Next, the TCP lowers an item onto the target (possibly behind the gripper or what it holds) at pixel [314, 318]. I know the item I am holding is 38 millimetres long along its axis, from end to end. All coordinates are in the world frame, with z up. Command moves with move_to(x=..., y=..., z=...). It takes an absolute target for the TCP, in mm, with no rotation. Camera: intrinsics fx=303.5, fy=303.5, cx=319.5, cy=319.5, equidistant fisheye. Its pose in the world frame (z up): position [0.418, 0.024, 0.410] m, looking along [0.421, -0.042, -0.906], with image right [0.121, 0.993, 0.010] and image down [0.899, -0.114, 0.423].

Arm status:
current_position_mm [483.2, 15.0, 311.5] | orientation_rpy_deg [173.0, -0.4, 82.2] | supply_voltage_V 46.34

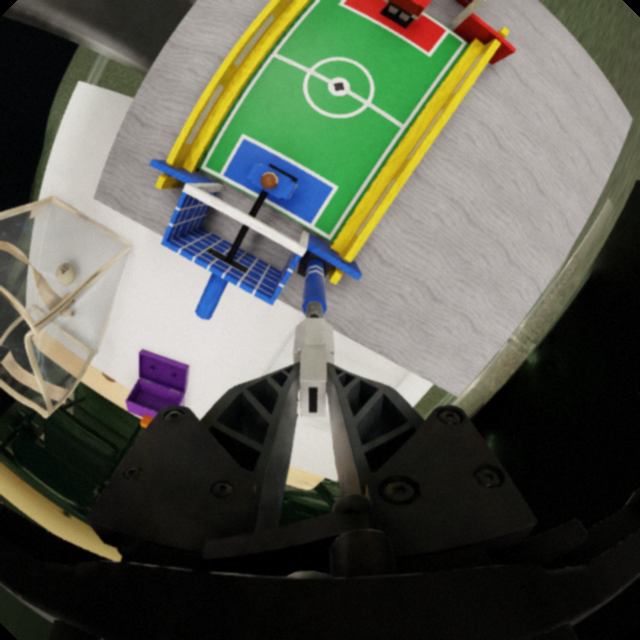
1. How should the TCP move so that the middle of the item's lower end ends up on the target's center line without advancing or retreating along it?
move_to(x=482.5, y=15.0, z=311.5)
